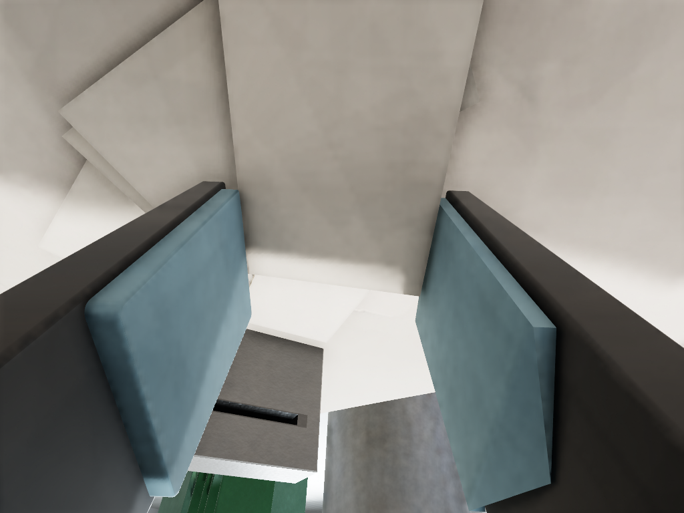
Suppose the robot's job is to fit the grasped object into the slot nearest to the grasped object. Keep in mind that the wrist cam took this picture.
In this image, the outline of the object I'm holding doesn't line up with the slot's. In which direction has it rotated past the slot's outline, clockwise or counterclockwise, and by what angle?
Clockwise, 12°.
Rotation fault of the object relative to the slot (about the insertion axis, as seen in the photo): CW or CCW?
CW
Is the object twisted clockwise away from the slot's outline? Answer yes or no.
Yes
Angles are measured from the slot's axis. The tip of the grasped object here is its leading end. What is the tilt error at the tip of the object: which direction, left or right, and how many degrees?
Right, 23°
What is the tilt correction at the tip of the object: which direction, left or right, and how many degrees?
Left, 23°
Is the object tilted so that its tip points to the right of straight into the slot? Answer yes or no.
yes
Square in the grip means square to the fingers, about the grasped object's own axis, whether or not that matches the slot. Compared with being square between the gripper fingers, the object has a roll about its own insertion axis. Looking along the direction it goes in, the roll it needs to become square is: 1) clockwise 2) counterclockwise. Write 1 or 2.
2
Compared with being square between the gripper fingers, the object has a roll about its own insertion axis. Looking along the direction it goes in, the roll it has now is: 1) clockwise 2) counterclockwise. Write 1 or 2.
1
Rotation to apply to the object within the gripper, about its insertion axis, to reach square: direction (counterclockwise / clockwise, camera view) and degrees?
counterclockwise, 7°
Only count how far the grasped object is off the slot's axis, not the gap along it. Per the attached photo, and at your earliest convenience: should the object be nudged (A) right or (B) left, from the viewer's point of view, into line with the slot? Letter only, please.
A
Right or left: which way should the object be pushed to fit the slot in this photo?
It should be pushed to the right.
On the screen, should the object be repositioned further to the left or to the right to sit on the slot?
It should be repositioned further to the right.
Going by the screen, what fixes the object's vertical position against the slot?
Bring it lower
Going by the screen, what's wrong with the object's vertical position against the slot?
It's high
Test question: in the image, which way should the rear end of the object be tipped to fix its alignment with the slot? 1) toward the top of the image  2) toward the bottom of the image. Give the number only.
2
